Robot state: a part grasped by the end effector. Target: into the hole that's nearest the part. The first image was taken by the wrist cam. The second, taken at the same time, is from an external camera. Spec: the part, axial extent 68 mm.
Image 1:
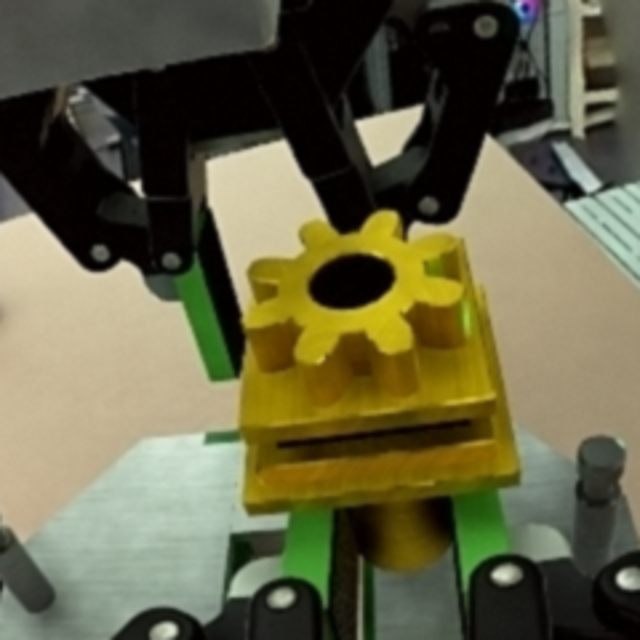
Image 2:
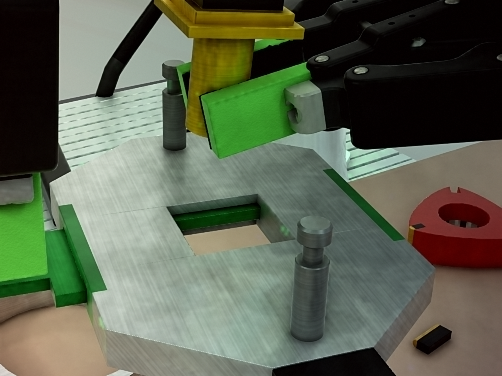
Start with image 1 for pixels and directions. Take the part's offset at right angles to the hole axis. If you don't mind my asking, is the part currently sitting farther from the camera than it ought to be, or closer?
closer
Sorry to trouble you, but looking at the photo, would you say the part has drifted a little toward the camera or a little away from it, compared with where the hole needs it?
toward
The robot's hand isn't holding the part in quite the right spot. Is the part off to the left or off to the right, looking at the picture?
It's off to the right.
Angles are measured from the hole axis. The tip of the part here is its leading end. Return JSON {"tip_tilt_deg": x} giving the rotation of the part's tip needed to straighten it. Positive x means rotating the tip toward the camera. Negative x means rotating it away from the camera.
{"tip_tilt_deg": 5}
